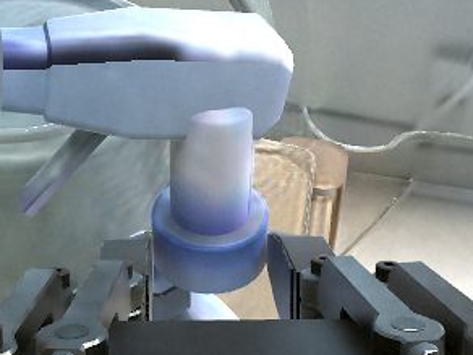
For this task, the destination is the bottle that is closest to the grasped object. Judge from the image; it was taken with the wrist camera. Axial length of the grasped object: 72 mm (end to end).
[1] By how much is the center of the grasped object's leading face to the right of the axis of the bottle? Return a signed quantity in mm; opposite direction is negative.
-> +16.9
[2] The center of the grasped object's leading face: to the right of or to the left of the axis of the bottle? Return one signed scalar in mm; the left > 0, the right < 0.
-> -16.9
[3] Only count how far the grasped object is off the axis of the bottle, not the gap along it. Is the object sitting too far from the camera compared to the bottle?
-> No
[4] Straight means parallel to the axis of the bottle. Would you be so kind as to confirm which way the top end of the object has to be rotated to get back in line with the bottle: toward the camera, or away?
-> Toward
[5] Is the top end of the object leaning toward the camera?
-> No
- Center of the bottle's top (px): (150, 262)
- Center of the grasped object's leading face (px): (209, 253)
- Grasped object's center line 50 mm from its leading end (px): (213, 102)
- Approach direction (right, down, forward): [-0.01, 0.77, 0.64]
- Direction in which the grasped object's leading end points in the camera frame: [-0.01, 0.82, 0.57]
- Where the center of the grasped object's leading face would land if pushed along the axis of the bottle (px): (208, 276)
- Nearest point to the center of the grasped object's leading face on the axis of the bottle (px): (150, 239)
